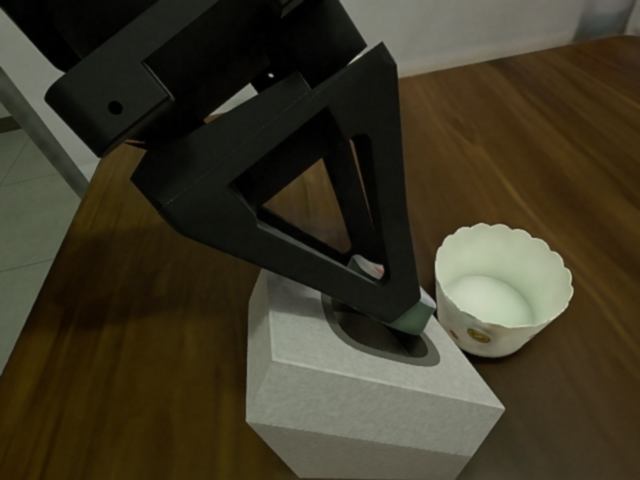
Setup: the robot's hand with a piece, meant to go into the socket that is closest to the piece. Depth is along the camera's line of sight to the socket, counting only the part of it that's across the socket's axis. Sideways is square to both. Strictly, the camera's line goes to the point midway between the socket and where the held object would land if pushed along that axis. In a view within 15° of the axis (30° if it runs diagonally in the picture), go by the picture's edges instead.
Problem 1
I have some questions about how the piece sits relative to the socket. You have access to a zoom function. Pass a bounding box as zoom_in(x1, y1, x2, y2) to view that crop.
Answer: zoom_in(280, 210, 500, 430)
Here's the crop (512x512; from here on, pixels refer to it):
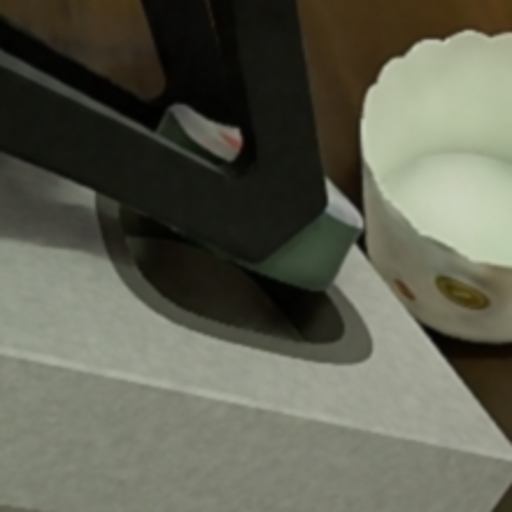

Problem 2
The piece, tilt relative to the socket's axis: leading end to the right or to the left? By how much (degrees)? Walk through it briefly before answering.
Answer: Leading end at (224, 228)
10 mm back along its center line: (253, 177)
If it were straight, that would be at (250, 178)
The difference has a component of 1.8 px to the right
At about 6.25 px/mm, that's 1.8 / 6.25 = 0.3 mm
Its rear end leans asin(0.3 / 10) = 2° that way, so its leading end points to the left
Answer: left, 2 degrees

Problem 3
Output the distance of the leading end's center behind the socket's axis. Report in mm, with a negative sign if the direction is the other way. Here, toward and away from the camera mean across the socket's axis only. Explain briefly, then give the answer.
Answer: Leading end at (224, 228), socket at (225, 262)
Gap along the axis ≈ 3.8 mm
Pushed straight in, it lands at (215, 247)
Its miss has a component of 8.1 px away from the viewer
Scale that way ≈ 2.54 px/mm
Offset = 8.1 / 2.54 = 3.2 mm
Answer: +3.2

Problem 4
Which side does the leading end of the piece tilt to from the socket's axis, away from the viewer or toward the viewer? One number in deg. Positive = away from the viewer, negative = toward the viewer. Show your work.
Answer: Leading end at (224, 228)
10 mm back along its center line: (253, 177)
If it were straight, that would be at (250, 178)
The difference has a component of 3.3 px away from the viewer
At about 2.03 px/mm, that's 3.3 / 2.03 = 1.6 mm
Its rear end leans asin(1.6 / 10) = 9° that way, so its leading end points toward the viewer
Answer: -9

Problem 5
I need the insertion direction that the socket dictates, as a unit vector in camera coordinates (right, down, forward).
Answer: [-0.37, 0.88, 0.30]

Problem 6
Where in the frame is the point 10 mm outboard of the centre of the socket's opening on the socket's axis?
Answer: (252, 211)
